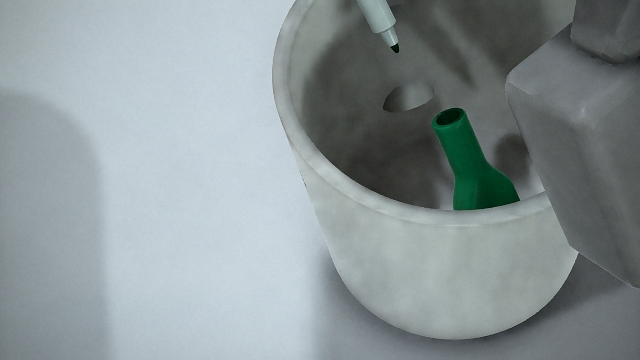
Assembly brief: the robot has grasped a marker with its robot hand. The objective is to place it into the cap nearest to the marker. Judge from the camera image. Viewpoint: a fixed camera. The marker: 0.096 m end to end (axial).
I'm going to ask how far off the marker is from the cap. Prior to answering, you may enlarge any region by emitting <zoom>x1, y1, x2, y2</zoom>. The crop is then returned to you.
<zoom>300, 0, 520, 220</zoom>
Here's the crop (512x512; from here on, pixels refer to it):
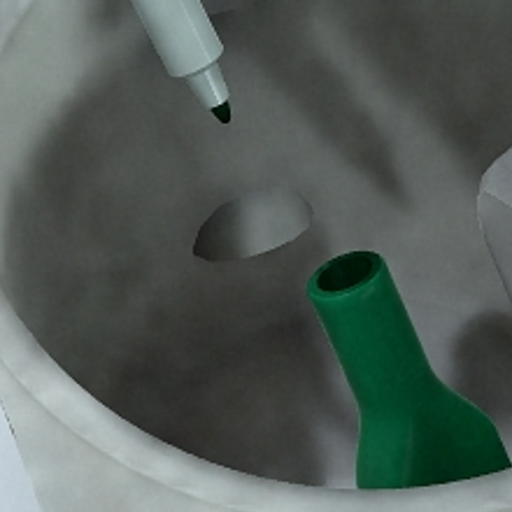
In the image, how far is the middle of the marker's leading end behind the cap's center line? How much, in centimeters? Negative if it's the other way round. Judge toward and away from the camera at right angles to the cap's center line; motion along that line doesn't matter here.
-0.4
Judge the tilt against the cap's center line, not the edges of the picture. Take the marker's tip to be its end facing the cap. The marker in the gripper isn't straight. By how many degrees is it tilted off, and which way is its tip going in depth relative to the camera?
8°, tip toward the camera
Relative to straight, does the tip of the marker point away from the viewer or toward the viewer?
toward
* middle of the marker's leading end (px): (228,123)
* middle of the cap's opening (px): (344,273)
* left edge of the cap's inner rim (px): (317,286)
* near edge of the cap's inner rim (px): (350,287)
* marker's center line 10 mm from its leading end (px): (190,49)
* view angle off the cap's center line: 61 degrees
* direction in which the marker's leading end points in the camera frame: [0.45, 0.82, 0.36]
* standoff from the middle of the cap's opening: 2.7 cm
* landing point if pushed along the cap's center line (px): (310,307)
